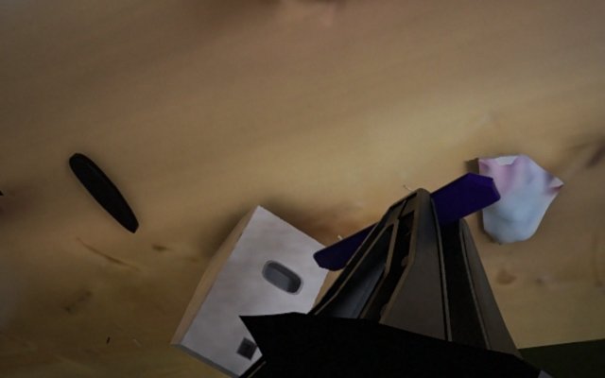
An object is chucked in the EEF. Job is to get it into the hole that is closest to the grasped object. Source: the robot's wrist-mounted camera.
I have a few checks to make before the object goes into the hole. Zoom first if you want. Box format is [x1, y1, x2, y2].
[240, 170, 390, 320]
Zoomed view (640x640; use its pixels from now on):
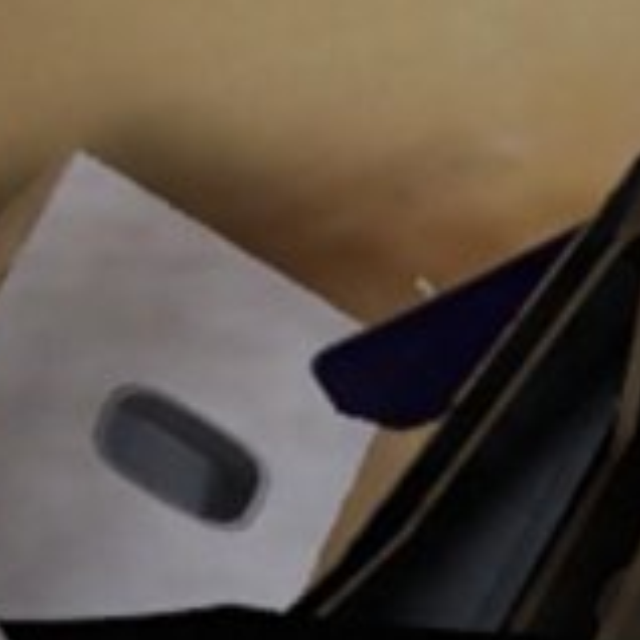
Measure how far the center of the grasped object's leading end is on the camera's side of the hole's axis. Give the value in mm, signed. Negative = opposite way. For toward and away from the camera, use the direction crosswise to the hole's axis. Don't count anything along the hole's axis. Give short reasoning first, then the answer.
Leading end at (347, 401), hole at (182, 457)
Gap along the axis ≈ 33.8 mm
Pushed straight in, it lands at (209, 452)
Its miss has a component of 27.2 px farther from the camera
Scale that way ≈ 9.52 px/mm
Offset = 27.2 / 9.52 = 2.9 mm
Answer: -2.9
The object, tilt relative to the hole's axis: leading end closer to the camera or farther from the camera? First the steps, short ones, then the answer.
Leading end at (347, 401)
20 mm back along its center line: (481, 338)
If it were straight, that would be at (452, 361)
The difference has a component of 37.9 px farther from the camera
At about 11.43 px/mm, that's 37.9 / 11.43 = 3.3 mm
Its back end leans asin(3.3 / 20) = 9° that way, so its leading end points closer to the camera
Answer: closer
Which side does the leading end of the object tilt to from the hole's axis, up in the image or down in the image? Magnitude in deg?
down, 3 deg
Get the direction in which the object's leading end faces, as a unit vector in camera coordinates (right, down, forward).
[-0.49, 0.36, 0.79]
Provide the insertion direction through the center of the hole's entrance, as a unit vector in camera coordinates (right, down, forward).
[-0.37, 0.28, 0.89]
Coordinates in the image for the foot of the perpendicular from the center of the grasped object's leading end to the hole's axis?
(316, 407)
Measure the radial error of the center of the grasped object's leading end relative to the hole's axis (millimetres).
2.9 mm
